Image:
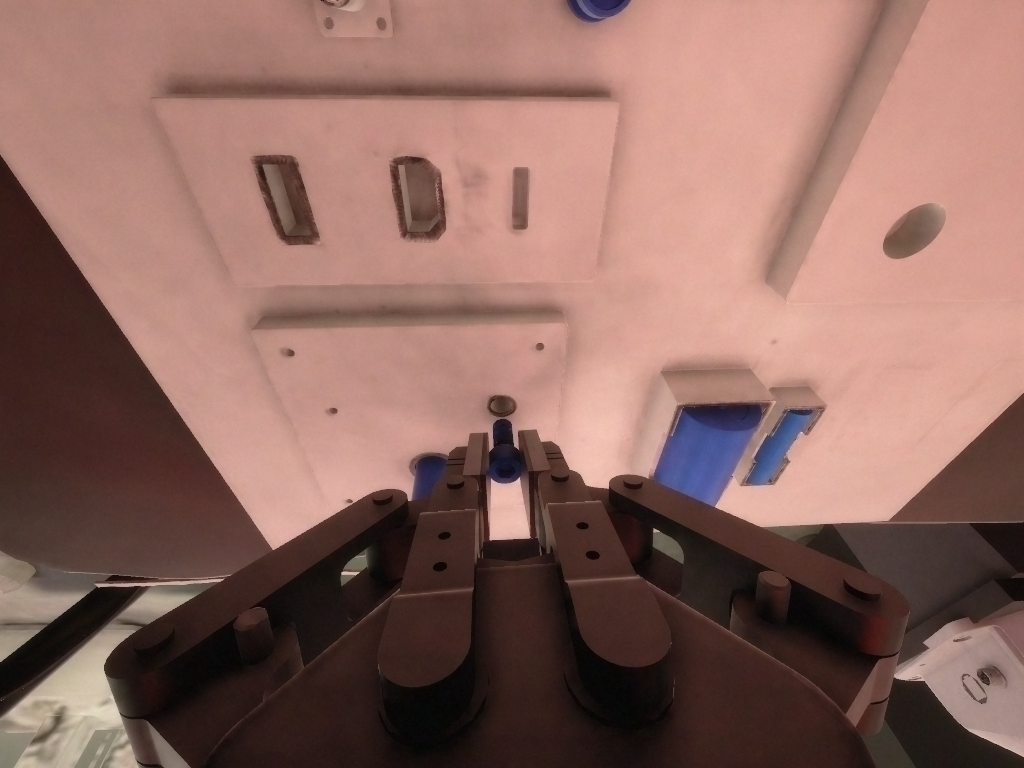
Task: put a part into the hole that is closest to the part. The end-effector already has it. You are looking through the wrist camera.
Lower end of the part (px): (502, 426)
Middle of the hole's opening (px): (501, 406)
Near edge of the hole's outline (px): (500, 398)
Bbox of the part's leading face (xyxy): [492, 418, 512, 433]
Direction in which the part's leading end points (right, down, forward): [-0.06, -0.50, 0.87]
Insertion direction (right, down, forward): [-0.06, -0.64, 0.77]
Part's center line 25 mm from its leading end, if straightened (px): (505, 473)
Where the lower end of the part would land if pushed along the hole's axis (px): (502, 421)
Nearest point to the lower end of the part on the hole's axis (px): (501, 410)
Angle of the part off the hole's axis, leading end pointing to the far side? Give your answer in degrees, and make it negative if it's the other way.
9.9
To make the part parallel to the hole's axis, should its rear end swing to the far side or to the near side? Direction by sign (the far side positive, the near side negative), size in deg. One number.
9.9
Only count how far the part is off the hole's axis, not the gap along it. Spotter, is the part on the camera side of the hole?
No
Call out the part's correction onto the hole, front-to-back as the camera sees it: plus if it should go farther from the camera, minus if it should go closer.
-8.8 mm
